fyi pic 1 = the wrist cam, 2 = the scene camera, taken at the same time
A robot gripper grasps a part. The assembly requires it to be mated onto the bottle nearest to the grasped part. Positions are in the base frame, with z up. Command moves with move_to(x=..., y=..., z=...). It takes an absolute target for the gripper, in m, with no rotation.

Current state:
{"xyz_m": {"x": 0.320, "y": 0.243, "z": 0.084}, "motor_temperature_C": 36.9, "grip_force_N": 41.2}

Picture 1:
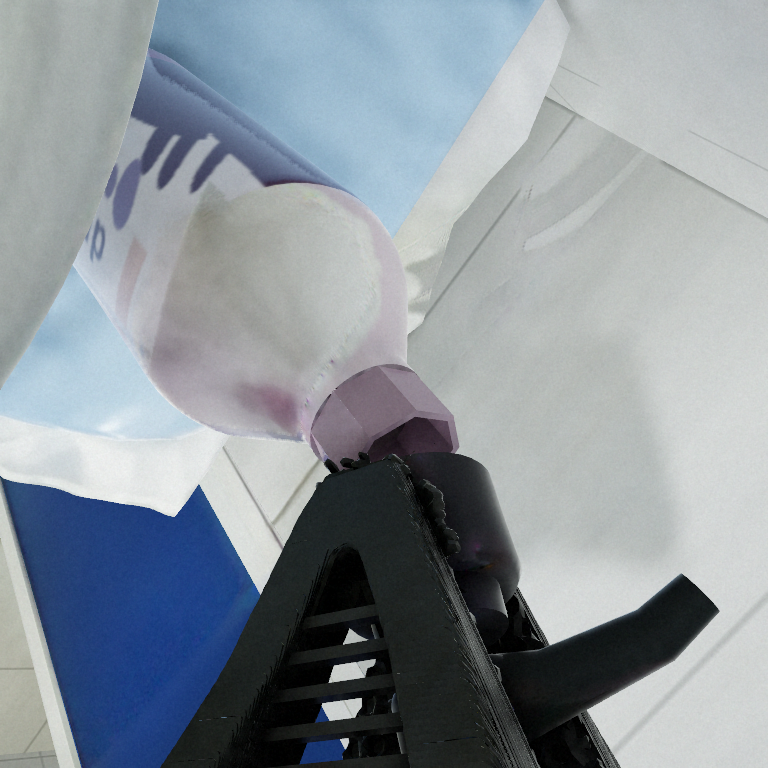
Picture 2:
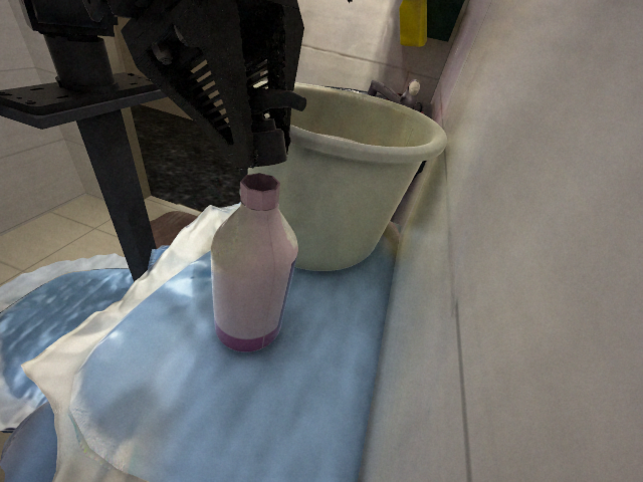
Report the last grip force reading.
41.2 N
